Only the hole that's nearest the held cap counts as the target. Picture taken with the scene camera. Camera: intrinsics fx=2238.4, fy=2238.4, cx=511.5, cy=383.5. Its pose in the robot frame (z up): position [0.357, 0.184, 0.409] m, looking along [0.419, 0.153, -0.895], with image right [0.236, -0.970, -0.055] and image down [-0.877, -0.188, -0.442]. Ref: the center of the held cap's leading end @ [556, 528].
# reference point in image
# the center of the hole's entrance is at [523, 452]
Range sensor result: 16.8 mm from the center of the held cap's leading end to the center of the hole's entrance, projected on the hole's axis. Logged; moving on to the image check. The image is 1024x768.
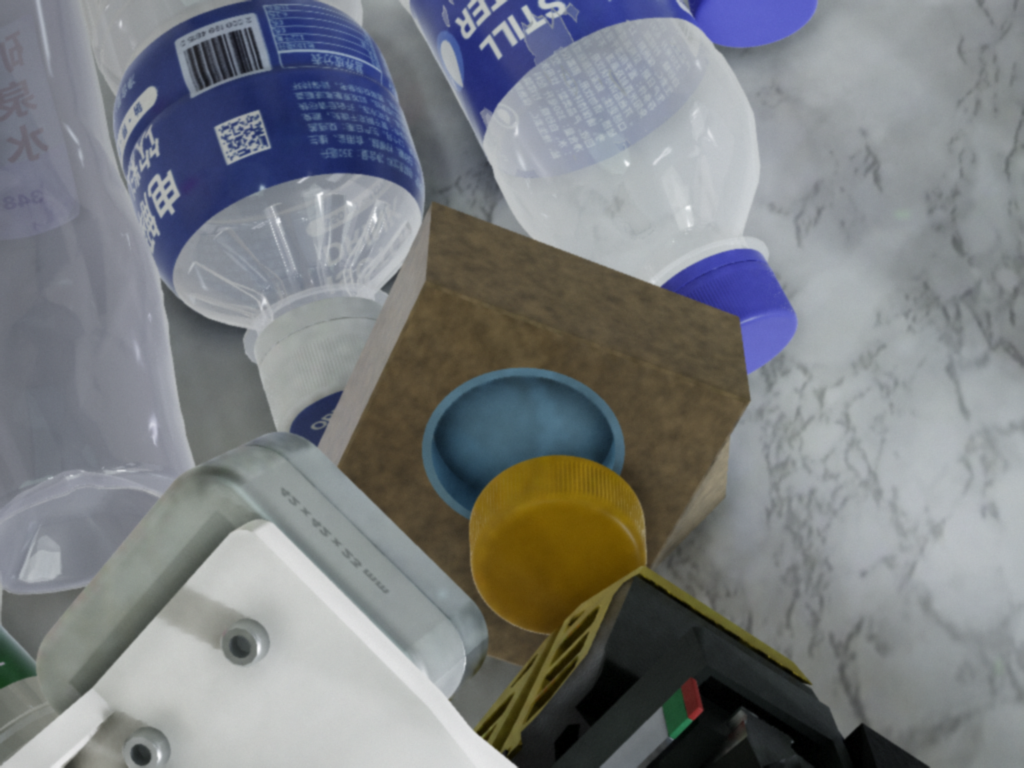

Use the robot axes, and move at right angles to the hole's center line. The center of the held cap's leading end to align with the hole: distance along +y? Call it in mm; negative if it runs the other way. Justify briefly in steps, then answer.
Move right ≈ -5.9 mm, along [0.23, -0.97, -0.04]
Move to the far side ≈ -4.1 mm, along [-0.49, -0.08, -0.87]
y: -5.9 × -0.97 + -4.1 × -0.08 = 6.1 mm
So: 6.1

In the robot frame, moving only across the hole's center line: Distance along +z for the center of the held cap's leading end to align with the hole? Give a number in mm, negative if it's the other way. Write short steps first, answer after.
Move right ≈ -5.9 mm, along [0.23, -0.97, -0.04]
Move to the far side ≈ -4.1 mm, along [-0.49, -0.08, -0.87]
z: -5.9 × -0.04 + -4.1 × -0.87 = 3.8 mm
So: 3.8

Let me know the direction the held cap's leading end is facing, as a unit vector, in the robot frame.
[0.81, 0.24, -0.54]

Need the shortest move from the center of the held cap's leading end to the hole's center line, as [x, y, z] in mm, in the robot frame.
[0.7, 6.1, 3.8]

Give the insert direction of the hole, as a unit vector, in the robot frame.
[0.84, 0.22, -0.50]

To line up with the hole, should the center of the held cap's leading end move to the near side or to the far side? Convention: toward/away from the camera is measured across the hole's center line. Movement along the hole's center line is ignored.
Near side

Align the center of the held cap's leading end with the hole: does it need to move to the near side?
Yes

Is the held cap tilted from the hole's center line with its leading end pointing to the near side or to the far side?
Far side

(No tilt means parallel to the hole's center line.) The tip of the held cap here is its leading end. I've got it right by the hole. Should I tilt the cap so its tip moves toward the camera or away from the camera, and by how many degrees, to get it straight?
Tip toward the camera, 3°

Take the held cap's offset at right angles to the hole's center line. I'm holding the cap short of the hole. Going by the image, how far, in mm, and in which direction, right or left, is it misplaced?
5.9 mm, right

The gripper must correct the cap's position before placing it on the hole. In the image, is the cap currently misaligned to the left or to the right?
To the right
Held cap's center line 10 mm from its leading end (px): [558, 562]
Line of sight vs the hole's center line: 36 deg
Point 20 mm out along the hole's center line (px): [522, 520]
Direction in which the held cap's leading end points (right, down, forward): [-0.01, -0.51, 0.86]
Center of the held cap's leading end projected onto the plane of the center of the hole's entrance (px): [556, 470]
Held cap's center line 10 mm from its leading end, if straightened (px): [557, 564]
